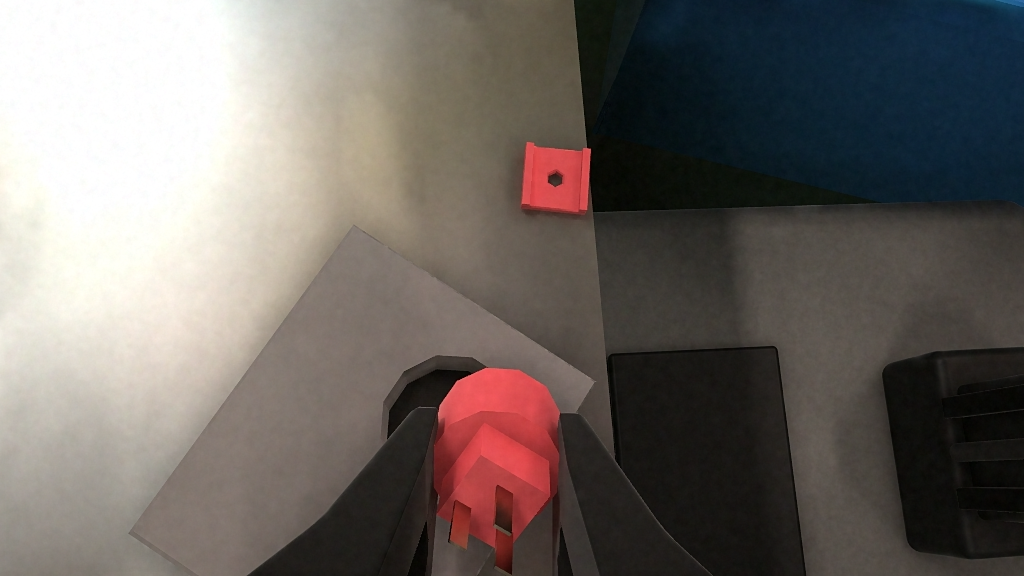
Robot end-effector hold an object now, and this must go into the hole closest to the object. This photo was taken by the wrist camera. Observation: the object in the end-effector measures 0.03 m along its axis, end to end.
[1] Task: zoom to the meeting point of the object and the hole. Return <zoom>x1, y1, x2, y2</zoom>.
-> <zoom>260, 96, 740, 576</zoom>
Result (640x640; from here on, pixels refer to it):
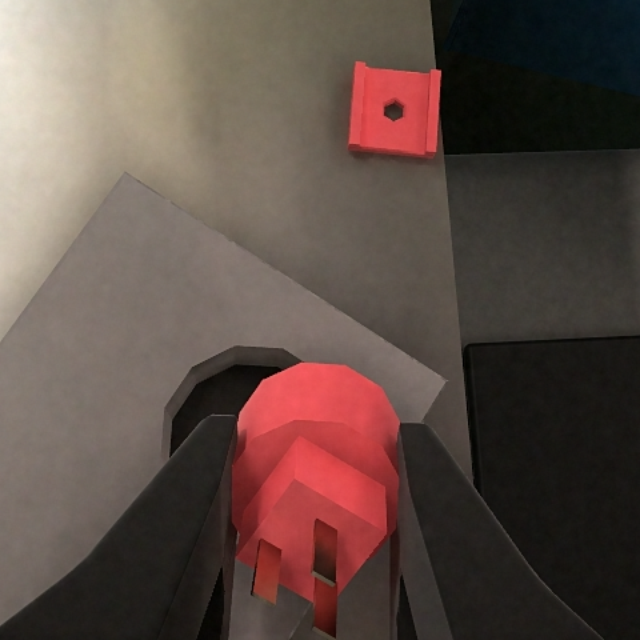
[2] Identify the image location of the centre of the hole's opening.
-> [253, 436]
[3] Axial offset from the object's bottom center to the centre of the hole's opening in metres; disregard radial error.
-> Unclear when looking along the axis: about 0.007 to 0.022 m. A side view would help.
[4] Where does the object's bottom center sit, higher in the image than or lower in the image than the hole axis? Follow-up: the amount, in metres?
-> 0.000 m
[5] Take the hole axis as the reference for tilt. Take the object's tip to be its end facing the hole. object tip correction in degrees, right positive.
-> -5
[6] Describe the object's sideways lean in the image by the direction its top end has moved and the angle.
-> Left, 5°
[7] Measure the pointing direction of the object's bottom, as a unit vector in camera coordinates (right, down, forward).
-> [0.02, -0.33, 0.95]
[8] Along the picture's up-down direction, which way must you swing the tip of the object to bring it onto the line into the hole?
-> Downward
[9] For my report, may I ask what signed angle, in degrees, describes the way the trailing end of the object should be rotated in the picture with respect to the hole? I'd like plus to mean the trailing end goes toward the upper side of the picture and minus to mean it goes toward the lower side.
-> +32°
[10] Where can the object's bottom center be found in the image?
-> [319, 432]
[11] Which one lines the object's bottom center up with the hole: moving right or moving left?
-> Left
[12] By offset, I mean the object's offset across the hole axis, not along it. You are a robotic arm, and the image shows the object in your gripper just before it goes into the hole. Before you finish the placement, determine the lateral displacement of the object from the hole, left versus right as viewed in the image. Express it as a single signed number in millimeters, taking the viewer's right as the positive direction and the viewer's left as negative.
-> +7 mm
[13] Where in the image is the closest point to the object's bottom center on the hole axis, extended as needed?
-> [255, 428]
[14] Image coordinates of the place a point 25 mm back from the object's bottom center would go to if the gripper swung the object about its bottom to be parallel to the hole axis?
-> [339, 411]
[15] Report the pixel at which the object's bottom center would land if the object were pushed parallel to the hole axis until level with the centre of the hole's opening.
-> [311, 440]
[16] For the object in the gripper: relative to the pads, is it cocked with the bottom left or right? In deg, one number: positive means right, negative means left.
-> +1
